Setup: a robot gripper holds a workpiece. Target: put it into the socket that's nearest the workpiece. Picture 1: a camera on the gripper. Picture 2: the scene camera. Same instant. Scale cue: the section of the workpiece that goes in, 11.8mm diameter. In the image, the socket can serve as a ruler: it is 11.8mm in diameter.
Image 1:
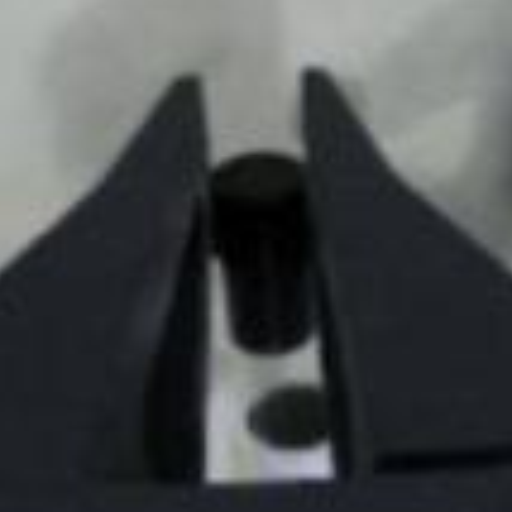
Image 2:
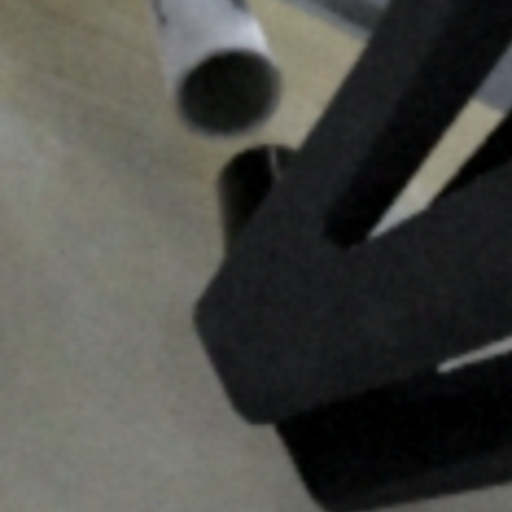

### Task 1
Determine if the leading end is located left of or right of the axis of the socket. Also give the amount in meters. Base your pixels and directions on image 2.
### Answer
0.0007 m right
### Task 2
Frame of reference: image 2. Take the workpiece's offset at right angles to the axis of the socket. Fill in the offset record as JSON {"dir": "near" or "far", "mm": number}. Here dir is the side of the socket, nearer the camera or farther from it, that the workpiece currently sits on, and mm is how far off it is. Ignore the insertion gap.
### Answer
{"dir": "far", "mm": 1.9}
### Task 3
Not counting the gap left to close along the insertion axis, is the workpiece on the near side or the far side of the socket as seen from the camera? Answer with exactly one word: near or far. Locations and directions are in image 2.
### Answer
far
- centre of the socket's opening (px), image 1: (296, 415)
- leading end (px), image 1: (272, 331)
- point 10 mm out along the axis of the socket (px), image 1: (291, 364)
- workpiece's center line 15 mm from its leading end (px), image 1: (263, 236)
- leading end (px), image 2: (266, 182)
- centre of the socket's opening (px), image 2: (228, 95)
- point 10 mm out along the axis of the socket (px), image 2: (244, 140)
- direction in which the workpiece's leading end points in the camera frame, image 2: [-0.09, -0.52, 0.85]
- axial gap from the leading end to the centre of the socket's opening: 0.0164 m
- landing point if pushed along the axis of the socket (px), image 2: (237, 105)
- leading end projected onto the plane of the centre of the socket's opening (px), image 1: (282, 417)
